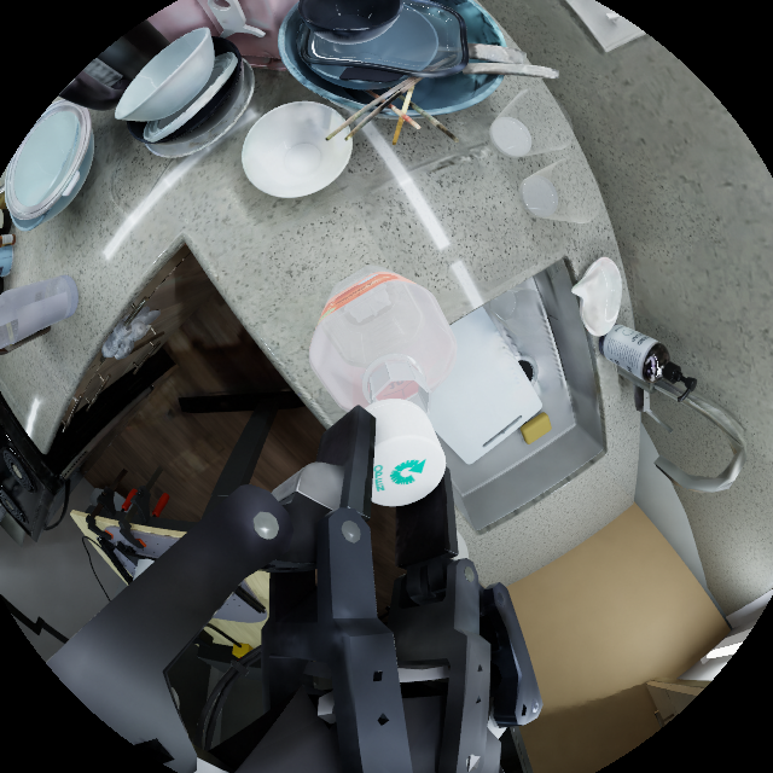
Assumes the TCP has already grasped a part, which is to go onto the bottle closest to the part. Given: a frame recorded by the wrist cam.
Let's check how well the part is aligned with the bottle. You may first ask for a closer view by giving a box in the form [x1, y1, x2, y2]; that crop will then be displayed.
[300, 350, 460, 510]
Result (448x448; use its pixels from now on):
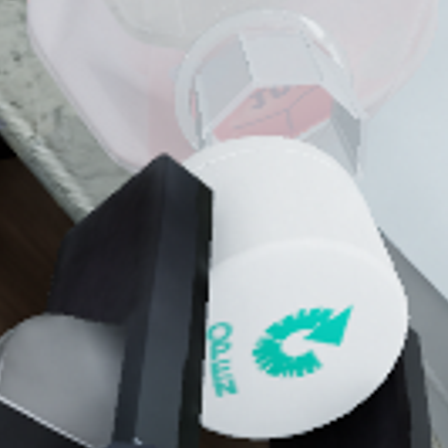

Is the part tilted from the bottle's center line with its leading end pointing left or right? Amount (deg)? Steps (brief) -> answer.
Leading end at (249, 243)
20 mm back along its center line: (283, 334)
If it were straight, that would be at (270, 339)
The difference has a component of 13.7 px right
At about 8.48 px/mm, that's 13.7 / 8.48 = 1.6 mm
Its back end leans asin(1.6 / 20) = 5° that way, so its leading end points left
Answer: Left, 5°

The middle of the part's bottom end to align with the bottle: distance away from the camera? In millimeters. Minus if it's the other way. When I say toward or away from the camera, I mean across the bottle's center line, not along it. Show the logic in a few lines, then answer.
Leading end at (249, 243), bottle at (287, 153)
Gap along the axis ≈ 19.8 mm
Pushed straight on, it lands at (233, 171)
Its miss has a component of 2.7 px away from the camera
Scale that way ≈ 5.51 px/mm
Offset = 2.7 / 5.51 = 0.5 mm
Answer: -0.5
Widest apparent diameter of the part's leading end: 239 px
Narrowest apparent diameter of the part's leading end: 194 px
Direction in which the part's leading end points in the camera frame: [-0.19, -0.40, 0.90]
